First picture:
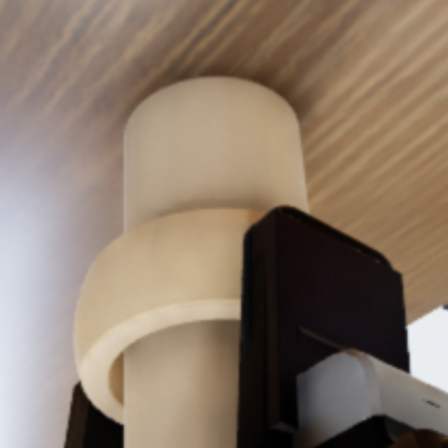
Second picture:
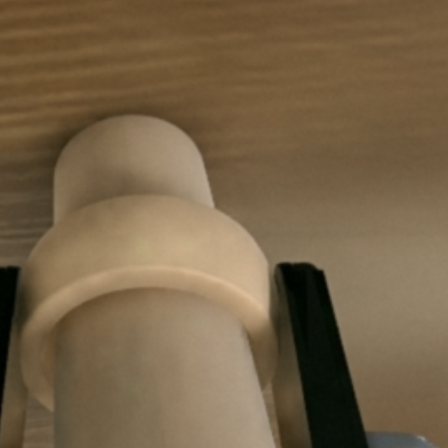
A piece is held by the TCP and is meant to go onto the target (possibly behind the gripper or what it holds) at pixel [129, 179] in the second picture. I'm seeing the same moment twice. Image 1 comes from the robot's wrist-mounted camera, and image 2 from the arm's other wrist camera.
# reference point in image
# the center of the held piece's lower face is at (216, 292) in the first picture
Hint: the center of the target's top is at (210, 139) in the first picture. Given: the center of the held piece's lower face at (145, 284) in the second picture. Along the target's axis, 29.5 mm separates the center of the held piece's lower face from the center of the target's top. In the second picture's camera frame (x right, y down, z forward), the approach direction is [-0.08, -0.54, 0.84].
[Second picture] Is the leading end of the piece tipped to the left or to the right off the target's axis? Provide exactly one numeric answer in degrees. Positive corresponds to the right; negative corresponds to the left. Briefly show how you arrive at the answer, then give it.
Leading end at (145, 284)
10 mm back along its center line: (147, 331)
If it were straight, that would be at (151, 327)
The difference has a component of 4.6 px to the left
At about 6.36 px/mm, that's 4.6 / 6.36 = 0.7 mm
Its rear end leans asin(0.7 / 10) = 4° that way, so its leading end points to the right
Answer: 4

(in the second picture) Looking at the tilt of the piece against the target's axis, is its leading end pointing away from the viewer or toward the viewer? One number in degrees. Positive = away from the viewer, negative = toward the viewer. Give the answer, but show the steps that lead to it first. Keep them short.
If it were straight, the piece would be seen about 43° from end-on
It's seen about 47° from end-on
Its rear end leans 47 - 43 = 4° away from the viewer, so its leading end points toward the viewer
Answer: -4
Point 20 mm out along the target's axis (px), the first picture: (216, 239)
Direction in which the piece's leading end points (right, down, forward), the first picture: [-0.01, -0.83, 0.55]
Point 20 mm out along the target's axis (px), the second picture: (138, 245)
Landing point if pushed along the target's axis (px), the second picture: (132, 180)
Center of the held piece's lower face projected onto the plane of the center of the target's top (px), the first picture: (207, 140)
